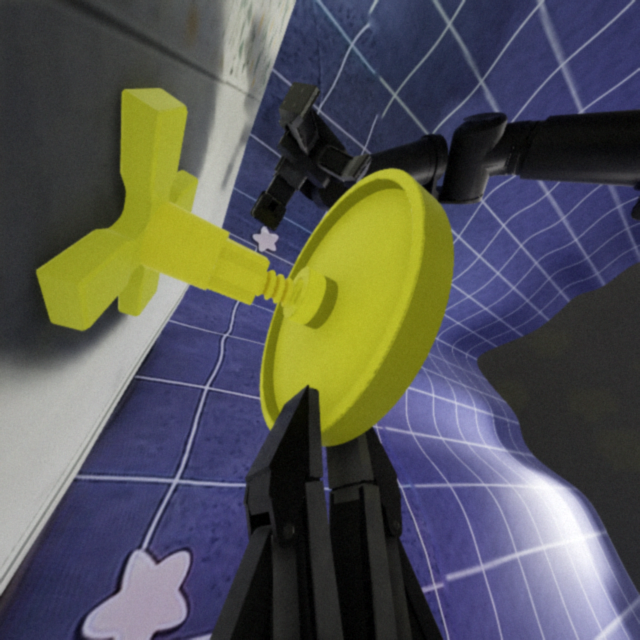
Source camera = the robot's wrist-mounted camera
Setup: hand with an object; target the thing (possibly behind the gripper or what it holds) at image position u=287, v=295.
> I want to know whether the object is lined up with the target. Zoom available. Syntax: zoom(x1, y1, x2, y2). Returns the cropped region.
zoom(250, 230, 350, 330)
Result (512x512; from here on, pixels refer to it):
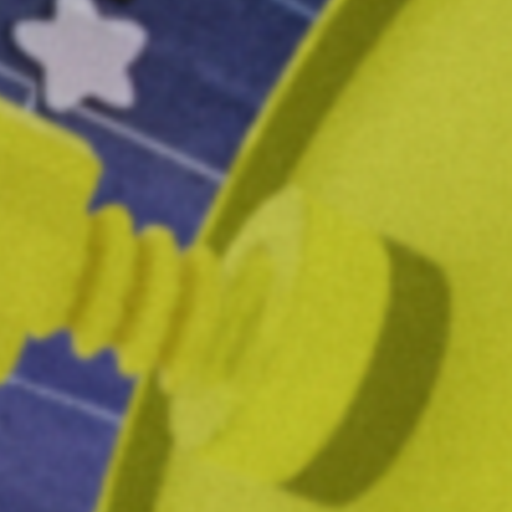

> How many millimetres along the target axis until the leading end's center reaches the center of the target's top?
2.8 mm

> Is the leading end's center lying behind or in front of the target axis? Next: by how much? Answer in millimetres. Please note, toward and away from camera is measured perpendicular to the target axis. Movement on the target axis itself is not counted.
Hard to tell from this view: somewhere between 10.0 mm in front and 2.0 mm behind. A closer look or another angle would help.

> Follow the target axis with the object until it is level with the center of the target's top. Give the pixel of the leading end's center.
[215, 311]

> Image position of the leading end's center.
[232, 319]

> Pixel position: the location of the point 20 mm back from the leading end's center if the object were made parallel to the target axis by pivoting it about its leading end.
[347, 371]

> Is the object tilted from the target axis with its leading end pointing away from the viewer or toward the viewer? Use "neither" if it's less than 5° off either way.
neither

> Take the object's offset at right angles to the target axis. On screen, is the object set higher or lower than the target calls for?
higher

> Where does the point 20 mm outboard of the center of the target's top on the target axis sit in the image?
[307, 384]

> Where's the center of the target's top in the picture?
[193, 333]
